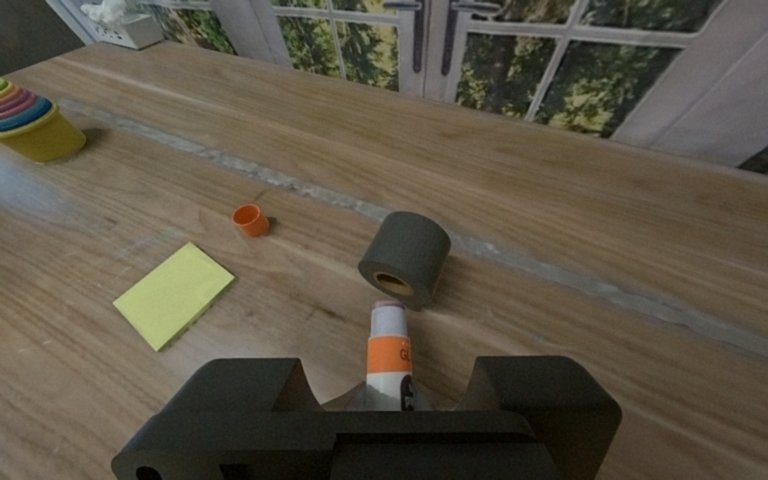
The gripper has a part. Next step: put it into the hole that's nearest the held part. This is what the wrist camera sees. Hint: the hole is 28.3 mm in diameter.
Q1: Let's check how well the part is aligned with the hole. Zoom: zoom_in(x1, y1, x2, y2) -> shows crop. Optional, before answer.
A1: zoom_in(270, 240, 470, 440)
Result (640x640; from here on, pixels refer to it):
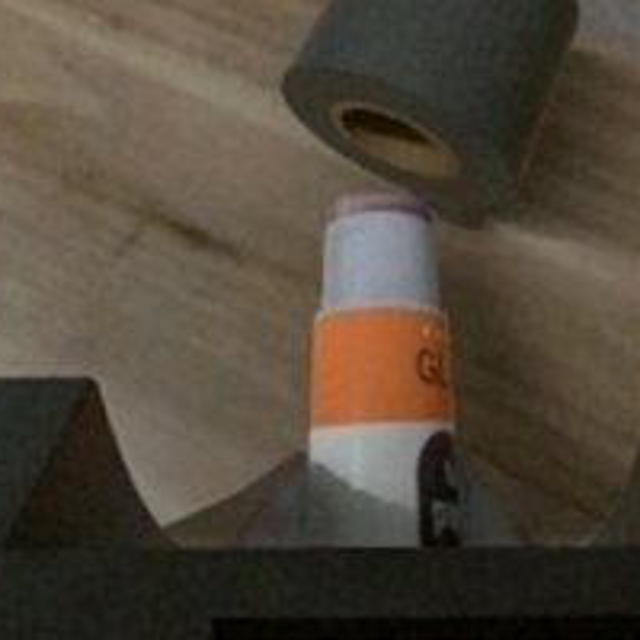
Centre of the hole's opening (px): (393, 141)
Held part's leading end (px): (378, 207)
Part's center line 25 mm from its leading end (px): (380, 323)
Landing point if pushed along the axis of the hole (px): (406, 146)
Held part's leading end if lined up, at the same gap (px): (364, 202)

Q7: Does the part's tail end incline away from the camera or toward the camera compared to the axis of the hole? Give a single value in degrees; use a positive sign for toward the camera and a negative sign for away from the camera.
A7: 9.7

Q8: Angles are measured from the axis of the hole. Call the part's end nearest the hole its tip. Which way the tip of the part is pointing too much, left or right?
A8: It points too much to the left.

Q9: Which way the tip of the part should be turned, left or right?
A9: It should be turned to the right.

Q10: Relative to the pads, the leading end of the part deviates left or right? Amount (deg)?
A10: 0.2° right
